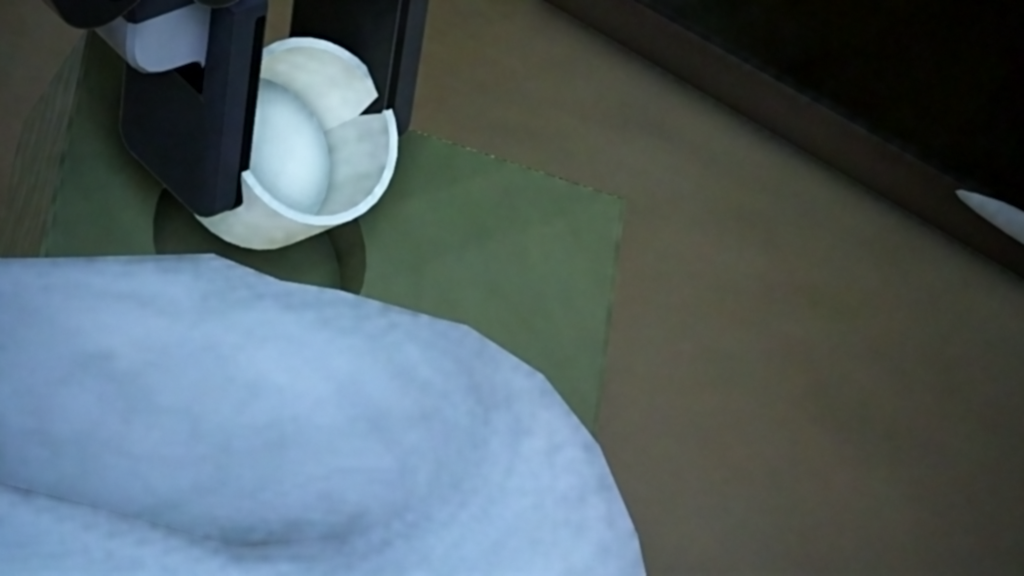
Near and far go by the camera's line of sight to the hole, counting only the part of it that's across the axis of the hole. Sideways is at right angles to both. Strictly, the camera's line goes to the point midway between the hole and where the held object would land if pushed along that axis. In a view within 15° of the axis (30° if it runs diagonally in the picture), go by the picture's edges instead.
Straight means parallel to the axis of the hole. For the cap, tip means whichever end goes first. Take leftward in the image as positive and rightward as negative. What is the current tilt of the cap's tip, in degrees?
12°

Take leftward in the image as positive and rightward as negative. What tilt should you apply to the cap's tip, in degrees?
-12°

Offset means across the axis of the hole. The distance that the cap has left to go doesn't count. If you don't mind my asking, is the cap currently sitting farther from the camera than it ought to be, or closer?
farther

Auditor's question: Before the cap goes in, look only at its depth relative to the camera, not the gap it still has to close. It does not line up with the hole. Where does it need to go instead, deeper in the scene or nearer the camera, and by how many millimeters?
Nearer the camera, 5.5 mm

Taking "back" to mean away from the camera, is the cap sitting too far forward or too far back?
too far back

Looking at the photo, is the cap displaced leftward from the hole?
Yes

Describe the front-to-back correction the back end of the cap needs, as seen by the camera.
Leaning away from the camera
